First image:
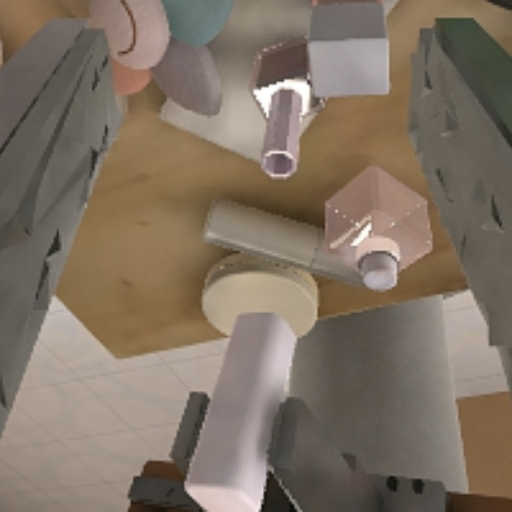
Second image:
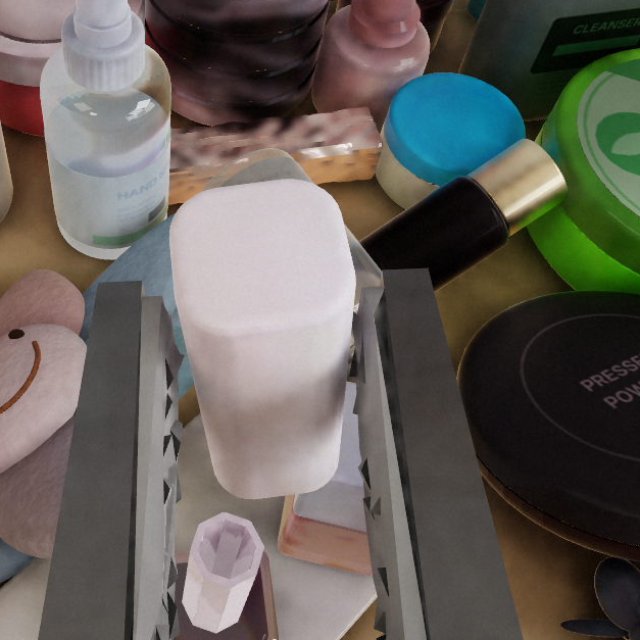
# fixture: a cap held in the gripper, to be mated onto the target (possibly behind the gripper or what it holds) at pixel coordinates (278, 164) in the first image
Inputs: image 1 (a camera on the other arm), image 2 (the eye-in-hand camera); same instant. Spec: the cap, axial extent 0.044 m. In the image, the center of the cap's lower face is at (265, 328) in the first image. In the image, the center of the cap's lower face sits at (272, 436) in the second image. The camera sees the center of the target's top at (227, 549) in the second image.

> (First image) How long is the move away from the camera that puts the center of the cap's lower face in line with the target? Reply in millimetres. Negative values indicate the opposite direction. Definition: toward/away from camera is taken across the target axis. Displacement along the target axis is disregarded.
-4
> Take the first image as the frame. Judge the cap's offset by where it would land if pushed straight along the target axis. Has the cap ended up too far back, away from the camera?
Yes
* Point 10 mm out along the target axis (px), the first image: (276, 183)
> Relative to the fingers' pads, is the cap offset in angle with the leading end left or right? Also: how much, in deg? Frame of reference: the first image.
0°
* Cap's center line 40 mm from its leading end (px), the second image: (260, 269)
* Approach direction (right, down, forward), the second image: [-0.05, 0.57, 0.82]
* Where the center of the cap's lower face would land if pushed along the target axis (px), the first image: (284, 172)
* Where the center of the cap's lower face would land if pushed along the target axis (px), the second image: (231, 571)
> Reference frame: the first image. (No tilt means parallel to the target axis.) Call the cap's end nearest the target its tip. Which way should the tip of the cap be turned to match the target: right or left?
Left
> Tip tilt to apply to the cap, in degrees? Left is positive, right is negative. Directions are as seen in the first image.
+7°
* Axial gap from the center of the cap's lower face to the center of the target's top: 65 mm
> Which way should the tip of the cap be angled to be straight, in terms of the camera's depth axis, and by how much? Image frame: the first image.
Away from the camera, 4°
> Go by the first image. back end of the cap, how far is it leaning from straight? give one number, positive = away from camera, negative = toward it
+4°
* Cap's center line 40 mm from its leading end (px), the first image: (225, 485)
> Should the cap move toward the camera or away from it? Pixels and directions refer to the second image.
away
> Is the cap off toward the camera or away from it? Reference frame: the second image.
toward
